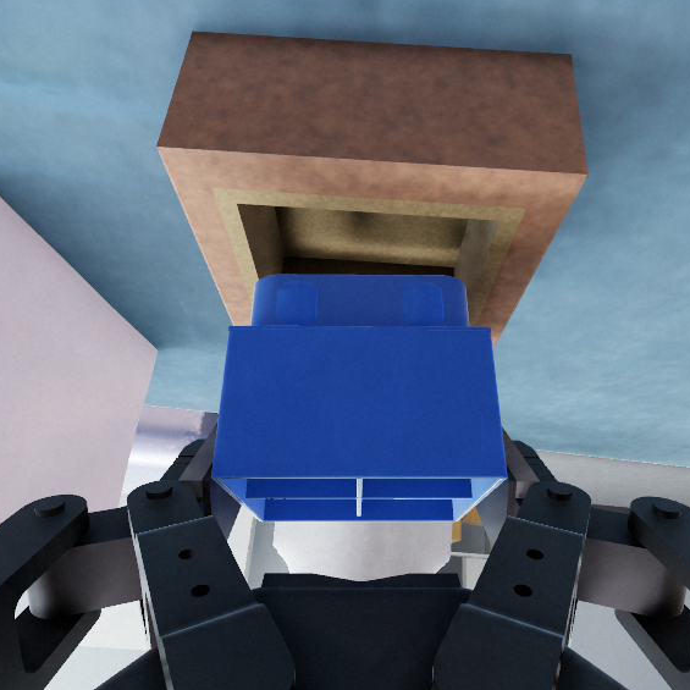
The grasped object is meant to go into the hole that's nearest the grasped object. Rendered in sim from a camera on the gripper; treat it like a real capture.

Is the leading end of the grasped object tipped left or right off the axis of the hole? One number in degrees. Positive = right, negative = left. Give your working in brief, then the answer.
Leading end at (359, 326)
50 mm back along its center line: (359, 489)
If it were straight, that would be at (346, 488)
The difference has a component of 12.9 px right
At about 3.69 px/mm, that's 12.9 / 3.69 = 3.5 mm
Its tail end leans asin(3.5 / 50) = 4° that way, so its leading end points left
So: -4

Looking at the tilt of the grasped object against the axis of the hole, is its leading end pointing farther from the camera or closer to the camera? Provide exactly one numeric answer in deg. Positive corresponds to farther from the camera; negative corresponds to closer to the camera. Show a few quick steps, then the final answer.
If it were straight, the grasped object would be seen about 62° from end-on
It's seen about 61° from end-on
Its tail end leans 62 - 61 = 1° closer to the camera, so its leading end points farther from the camera
So: 1

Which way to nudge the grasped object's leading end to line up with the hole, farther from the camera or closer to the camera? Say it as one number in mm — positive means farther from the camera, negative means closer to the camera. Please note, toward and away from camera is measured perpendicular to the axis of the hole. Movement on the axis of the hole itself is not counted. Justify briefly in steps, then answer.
Leading end at (359, 326), hole at (365, 284)
Gap along the axis ≈ 12.9 mm
Pushed straight in, it lands at (362, 291)
Its miss has a component of 7.3 px farther from the camera
Scale that way ≈ 1.7 px/mm
Offset = 7.3 / 1.7 = 4.3 mm
So: -4.3

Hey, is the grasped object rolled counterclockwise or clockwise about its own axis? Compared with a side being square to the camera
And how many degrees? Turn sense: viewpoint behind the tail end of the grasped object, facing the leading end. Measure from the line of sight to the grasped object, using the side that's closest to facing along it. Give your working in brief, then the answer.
Across its leading end, its midline runs from (266, 326) to (452, 327)
Square to the camera, that would run from (266, 326) to (452, 326)
So it's rolled about 0°
So: 0°

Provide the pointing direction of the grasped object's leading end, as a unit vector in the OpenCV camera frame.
[0.00, -0.91, 0.42]

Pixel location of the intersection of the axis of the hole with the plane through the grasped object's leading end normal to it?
(362, 320)

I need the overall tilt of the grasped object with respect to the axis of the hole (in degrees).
4
